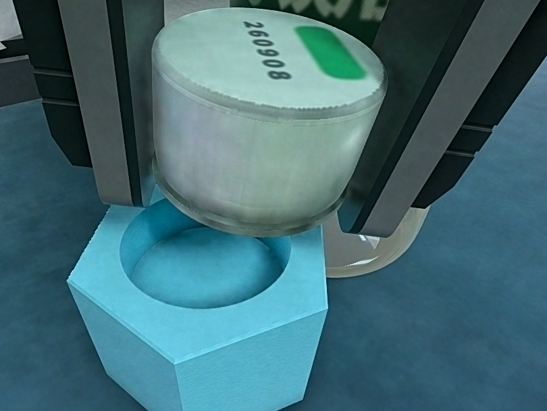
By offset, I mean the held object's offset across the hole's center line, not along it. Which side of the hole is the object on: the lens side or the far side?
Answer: the lens side
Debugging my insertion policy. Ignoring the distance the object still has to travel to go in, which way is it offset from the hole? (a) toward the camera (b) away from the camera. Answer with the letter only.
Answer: a
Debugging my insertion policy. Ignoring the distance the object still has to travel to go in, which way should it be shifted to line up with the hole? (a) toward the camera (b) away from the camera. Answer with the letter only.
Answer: b
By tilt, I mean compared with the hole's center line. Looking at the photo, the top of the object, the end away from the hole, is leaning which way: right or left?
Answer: right
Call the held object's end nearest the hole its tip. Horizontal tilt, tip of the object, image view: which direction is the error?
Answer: Left
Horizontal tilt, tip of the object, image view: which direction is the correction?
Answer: Right
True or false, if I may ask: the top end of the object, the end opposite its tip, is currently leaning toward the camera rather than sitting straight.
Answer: True
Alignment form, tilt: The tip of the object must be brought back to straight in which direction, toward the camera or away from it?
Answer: The tip must be brought back 6° toward the camera.
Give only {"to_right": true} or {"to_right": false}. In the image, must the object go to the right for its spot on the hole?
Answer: {"to_right": false}
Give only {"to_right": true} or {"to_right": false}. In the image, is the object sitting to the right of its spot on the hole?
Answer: {"to_right": true}
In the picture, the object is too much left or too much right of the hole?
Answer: Too much right
